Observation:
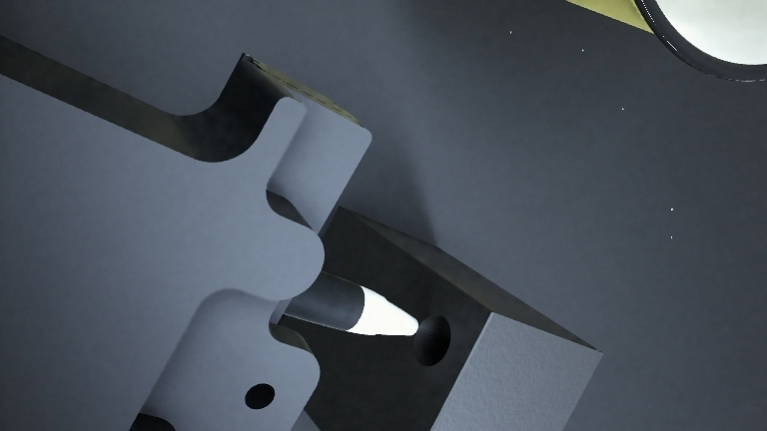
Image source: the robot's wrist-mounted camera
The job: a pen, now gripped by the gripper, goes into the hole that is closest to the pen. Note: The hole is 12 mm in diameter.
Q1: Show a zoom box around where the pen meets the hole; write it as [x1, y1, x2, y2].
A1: [280, 221, 490, 431]
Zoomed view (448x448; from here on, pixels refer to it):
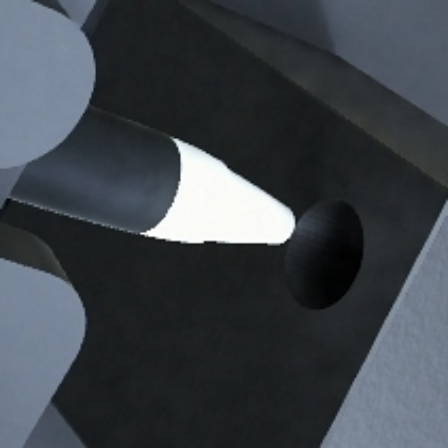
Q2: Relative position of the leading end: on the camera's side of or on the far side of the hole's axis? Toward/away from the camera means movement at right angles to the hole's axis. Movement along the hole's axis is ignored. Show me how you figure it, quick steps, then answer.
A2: Leading end at (284, 226), hole at (323, 253)
Gap along the axis ≈ 2.9 mm
Pushed straight in, it lands at (303, 232)
Its miss has a component of 25.6 px away from the camera
Scale that way ≈ 6.18 px/mm
Offset = 25.6 / 6.18 = 4.1 mm
=> far side
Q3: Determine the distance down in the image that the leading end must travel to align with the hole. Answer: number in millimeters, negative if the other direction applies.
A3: 1.5
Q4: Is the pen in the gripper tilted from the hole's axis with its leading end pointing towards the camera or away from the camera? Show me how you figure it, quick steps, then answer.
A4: If it were straight, the pen would be seen about 50° from end-on
It's seen about 51° from end-on
Its back end leans 51 - 50 = 1° away from the camera, so its leading end points towards the camera
=> towards
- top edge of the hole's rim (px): (340, 199)
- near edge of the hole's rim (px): (360, 266)
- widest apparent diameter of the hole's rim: 114 px
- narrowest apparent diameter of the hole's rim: 75 px
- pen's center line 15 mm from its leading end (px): (175, 191)
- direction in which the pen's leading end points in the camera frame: [0.77, 0.32, 0.56]
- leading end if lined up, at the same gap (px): (304, 247)
